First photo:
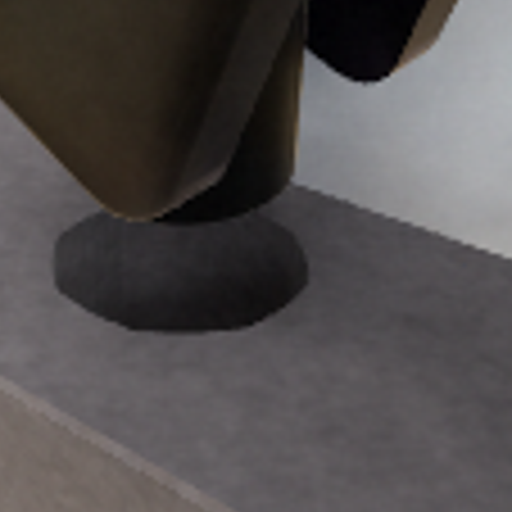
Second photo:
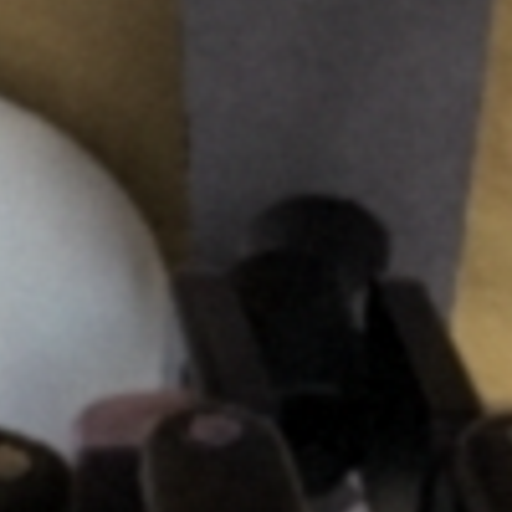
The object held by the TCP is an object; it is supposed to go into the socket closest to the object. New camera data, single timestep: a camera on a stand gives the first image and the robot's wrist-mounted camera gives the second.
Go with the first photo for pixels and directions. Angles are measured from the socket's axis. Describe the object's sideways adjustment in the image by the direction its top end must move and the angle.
Right, 4°
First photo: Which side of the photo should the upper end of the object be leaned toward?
The right.
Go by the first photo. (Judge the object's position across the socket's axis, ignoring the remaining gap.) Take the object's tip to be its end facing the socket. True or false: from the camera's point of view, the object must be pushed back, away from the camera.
False
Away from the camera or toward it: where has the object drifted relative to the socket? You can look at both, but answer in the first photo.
Away from it
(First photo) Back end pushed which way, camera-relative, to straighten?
Away from the camera.
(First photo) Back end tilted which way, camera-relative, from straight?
Toward the camera.
